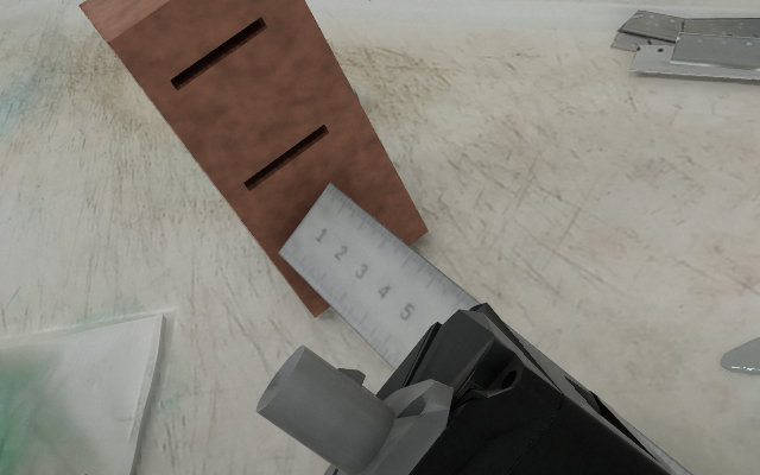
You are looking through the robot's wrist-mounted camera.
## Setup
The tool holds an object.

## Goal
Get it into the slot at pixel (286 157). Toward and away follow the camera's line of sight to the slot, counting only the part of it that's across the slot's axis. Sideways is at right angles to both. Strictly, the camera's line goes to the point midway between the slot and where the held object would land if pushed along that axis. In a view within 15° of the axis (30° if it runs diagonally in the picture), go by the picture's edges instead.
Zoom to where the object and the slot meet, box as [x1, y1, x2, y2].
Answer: [140, 80, 470, 410]
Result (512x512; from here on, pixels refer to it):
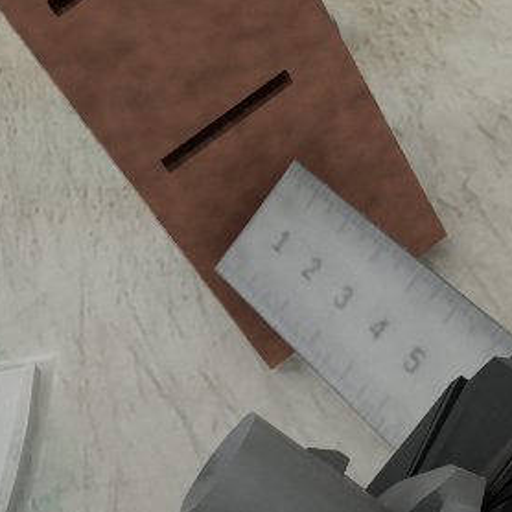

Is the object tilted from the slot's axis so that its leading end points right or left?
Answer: left

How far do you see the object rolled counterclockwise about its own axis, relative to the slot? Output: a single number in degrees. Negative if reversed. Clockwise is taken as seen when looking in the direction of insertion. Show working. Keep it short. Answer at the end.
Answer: Across its leading end, its midline runs from [215, 269] to [295, 160]
Matched to the slot, that would run from [203, 258] to [307, 173]
So it's rolled about 19° counterclockwise
So: +19

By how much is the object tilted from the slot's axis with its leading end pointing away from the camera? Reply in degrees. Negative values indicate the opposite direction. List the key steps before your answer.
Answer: If it were straight, the object would be seen about 36° from end-on
It's seen about 43° from end-on
Its tail end leans 43 - 36 = 7° away from the camera, so its leading end points towards the camera
So: -7

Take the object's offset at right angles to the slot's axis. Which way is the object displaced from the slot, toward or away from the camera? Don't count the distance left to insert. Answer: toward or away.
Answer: away

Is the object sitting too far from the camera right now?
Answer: Yes
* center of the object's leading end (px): [255, 215]
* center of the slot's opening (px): [227, 121]
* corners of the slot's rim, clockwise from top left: [160, 160], [285, 69], [293, 82], [169, 173]
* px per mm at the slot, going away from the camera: 4.9
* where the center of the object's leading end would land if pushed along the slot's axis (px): [248, 208]
